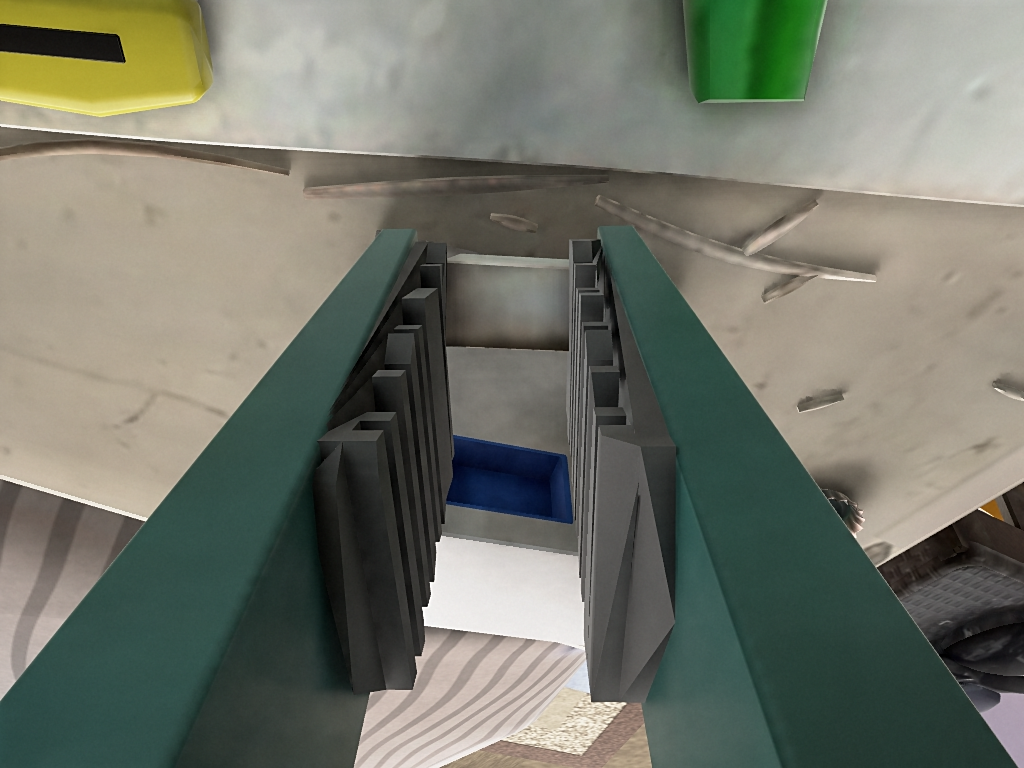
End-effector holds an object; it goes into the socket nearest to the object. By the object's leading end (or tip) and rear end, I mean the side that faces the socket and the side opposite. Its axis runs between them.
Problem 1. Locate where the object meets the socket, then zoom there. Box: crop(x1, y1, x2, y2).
crop(220, 120, 670, 570)
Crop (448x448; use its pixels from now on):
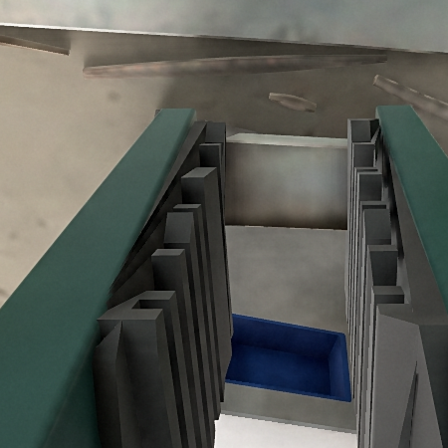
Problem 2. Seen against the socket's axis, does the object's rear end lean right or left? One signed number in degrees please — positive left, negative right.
19
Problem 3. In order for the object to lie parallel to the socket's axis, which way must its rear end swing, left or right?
Right
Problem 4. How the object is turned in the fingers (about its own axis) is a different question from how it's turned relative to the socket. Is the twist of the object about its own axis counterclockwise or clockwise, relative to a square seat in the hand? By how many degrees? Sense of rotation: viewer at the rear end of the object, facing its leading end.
Clockwise, 8°
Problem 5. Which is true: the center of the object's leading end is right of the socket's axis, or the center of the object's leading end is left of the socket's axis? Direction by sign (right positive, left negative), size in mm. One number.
-5.0
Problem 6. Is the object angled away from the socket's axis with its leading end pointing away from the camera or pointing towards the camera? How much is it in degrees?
Towards, 23°
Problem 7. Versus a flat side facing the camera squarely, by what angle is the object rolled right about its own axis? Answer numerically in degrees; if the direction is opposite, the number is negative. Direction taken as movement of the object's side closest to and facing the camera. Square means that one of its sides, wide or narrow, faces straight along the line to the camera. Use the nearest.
-8
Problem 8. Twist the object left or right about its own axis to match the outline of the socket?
Right
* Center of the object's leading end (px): (292, 219)
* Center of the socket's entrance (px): (280, 355)
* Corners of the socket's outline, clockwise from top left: (219, 314), (339, 335), (345, 398), (213, 377)
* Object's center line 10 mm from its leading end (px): (293, 140)
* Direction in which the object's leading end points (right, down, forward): [-0.01, 0.96, 0.27]
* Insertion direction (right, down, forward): [-0.26, 0.72, 0.64]
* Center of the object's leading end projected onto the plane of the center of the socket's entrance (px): (248, 348)
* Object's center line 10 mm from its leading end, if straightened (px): (314, 155)
